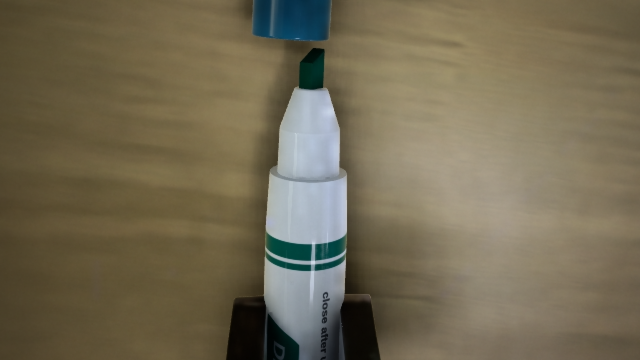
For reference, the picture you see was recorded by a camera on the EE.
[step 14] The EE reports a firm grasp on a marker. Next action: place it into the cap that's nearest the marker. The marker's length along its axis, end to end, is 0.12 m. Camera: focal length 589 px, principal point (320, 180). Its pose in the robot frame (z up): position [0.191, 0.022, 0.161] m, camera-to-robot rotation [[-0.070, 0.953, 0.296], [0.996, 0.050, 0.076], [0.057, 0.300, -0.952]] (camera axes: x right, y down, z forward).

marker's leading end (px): (314, 48)
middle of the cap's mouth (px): (290, 37)
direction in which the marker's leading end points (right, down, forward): [0.04, -0.96, -0.28]
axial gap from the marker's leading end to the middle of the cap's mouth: 1.8 mm
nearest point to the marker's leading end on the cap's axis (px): (290, 47)
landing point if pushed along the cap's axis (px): (315, 38)
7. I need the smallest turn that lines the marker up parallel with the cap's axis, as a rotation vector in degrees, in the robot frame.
[0, 0, -2]
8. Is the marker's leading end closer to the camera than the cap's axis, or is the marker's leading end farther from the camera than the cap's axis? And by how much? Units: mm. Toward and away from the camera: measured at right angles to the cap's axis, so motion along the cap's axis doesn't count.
Can't tell exactly from this view: probably between 5.0 mm closer and 9.0 mm farther. A closer look or another angle would help.
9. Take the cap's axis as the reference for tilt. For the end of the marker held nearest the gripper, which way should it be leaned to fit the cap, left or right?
left
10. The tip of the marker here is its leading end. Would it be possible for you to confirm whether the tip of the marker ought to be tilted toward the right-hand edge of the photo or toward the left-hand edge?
It ought to be tilted toward the right-hand edge.
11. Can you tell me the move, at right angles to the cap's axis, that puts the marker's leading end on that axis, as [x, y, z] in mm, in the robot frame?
[0.0, -4.8, 1.5]
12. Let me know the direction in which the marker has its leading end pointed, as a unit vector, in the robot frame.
[-1.00, -0.03, -0.02]
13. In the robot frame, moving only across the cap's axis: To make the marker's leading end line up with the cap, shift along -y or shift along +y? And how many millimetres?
-y, 4.8 mm
